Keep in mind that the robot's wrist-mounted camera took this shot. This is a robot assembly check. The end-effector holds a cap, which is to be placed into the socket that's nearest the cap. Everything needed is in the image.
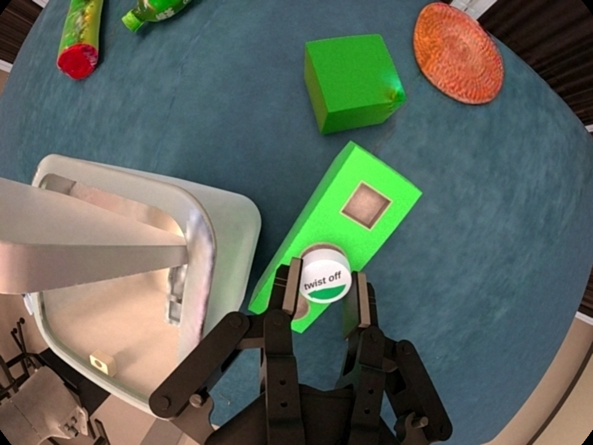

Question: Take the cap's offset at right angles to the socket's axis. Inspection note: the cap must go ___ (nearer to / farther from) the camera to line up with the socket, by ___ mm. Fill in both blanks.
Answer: Farther from, 13.1 mm
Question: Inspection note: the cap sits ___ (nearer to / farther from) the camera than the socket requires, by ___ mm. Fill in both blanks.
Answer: Nearer to, 13.1 mm
